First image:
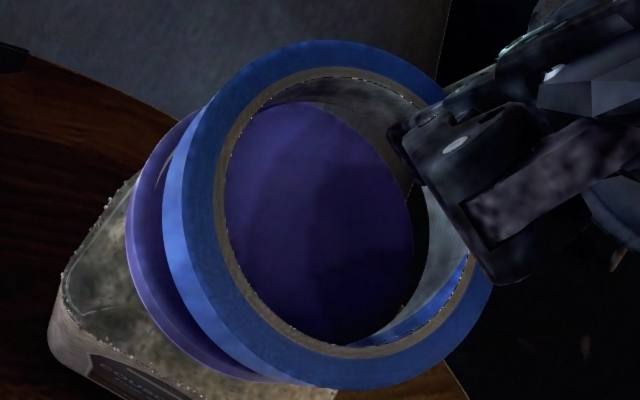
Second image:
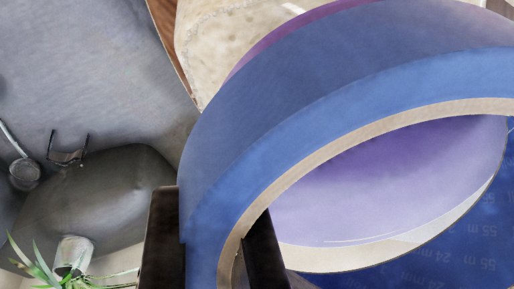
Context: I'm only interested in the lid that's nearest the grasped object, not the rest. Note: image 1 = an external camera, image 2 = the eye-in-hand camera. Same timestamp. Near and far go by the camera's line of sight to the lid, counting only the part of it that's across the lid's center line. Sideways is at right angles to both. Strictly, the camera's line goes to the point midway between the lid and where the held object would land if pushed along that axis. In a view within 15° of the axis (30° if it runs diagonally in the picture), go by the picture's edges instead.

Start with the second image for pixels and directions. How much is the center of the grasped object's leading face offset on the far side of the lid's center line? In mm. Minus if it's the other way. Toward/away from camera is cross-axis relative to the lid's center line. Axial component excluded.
-8
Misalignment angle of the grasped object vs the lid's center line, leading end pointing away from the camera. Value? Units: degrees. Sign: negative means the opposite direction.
5
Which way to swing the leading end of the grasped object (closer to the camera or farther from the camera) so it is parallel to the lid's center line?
Closer
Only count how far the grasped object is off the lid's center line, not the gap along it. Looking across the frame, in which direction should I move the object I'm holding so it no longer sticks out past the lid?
To the right.
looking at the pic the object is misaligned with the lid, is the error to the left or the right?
to the left
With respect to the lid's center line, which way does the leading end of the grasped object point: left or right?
Left
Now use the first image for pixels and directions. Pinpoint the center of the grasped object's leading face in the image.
(322, 221)
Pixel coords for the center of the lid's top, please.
(284, 226)
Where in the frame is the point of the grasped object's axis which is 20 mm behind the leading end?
(350, 210)
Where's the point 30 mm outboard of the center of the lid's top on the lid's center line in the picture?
(317, 196)
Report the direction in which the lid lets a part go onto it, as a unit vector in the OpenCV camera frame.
[-0.36, 0.31, 0.88]
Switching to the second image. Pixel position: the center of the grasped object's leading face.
(364, 186)
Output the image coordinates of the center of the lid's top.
(363, 169)
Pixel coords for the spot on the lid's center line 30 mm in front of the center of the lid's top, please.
(398, 260)
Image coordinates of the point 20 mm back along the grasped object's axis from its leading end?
(398, 248)
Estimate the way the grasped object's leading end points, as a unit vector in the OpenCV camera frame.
[-0.15, -0.60, 0.78]
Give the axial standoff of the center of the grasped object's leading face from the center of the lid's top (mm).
12 mm
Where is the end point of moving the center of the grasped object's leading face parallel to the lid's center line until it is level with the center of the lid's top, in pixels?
(352, 154)
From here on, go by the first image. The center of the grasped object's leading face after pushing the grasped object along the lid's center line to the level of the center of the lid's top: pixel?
(308, 232)
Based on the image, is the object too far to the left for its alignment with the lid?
No
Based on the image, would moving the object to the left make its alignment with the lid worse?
No
